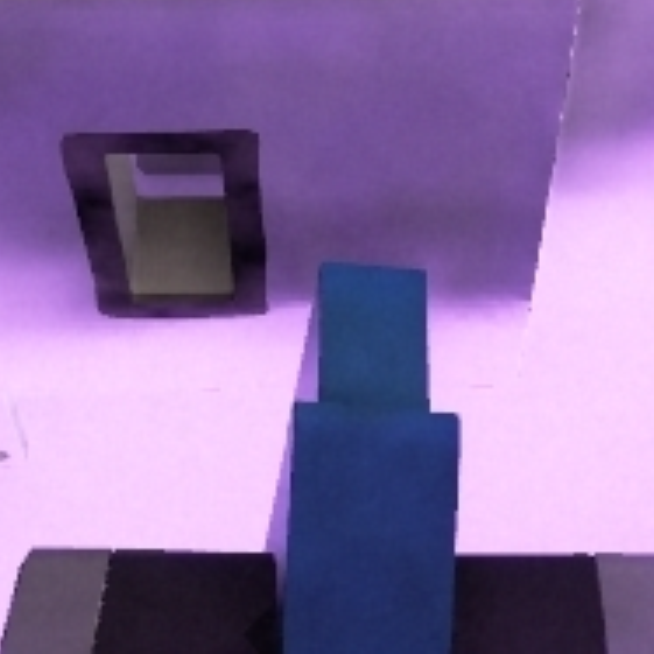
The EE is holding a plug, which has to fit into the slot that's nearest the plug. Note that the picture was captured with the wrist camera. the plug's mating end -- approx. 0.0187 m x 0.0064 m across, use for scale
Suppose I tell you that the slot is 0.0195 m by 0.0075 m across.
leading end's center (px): (353,354)
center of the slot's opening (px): (172,232)
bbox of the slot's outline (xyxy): [100, 152, 236, 303]
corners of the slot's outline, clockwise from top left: (100,153), (221,152), (236,302), (129,303)
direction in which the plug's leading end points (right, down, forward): [0.00, -0.69, 0.73]
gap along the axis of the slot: 8.9 mm
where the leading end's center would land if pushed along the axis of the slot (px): (351,232)
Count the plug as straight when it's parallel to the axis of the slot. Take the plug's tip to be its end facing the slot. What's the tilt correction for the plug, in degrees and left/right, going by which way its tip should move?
2° left
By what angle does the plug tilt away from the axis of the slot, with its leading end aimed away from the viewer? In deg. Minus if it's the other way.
8
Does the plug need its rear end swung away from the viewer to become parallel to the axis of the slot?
yes
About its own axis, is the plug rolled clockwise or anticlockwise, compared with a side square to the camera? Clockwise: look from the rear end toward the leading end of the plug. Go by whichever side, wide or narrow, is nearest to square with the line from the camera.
clockwise
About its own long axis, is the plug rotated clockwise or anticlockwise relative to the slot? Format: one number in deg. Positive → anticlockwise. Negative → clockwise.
-8
